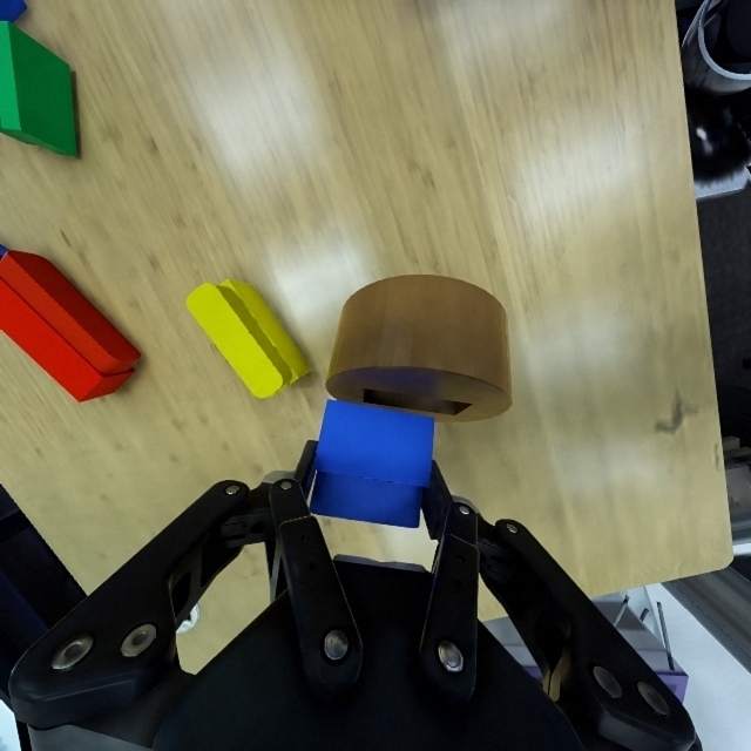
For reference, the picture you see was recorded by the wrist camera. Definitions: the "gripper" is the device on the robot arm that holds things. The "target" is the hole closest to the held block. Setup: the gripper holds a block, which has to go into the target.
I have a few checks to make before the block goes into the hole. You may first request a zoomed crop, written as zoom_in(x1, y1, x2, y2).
zoom_in(150, 280, 480, 610)
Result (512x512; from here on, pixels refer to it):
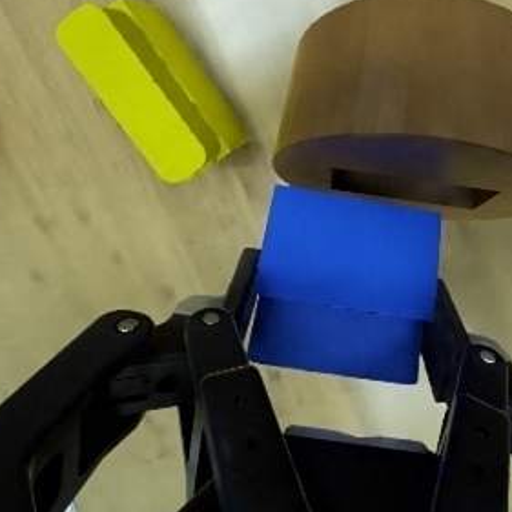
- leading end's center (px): (354,206)
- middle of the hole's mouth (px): (407,190)
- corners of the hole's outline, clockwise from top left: (329,167), (501,191), (473,209), (330,189)
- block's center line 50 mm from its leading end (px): (334,341)
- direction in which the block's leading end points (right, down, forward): [0.15, -0.93, 0.35]
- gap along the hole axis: 8.9 mm
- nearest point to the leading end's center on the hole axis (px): (405,212)
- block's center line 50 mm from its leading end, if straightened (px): (336,341)
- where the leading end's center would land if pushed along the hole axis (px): (357,185)
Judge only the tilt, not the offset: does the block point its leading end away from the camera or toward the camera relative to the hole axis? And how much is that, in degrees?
toward, 0.6°
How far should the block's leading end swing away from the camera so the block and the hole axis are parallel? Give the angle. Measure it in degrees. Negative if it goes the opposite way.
0.6
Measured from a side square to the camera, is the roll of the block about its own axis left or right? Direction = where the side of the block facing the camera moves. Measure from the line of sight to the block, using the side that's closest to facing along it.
right
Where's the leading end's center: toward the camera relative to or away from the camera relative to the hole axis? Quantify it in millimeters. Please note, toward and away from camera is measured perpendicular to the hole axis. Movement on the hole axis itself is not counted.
Unclear from this view: somewhere between 3.0 mm toward and 9.0 mm away. A closer look or another angle would help.
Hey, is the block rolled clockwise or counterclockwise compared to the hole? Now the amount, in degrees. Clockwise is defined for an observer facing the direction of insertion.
clockwise, 5.5°
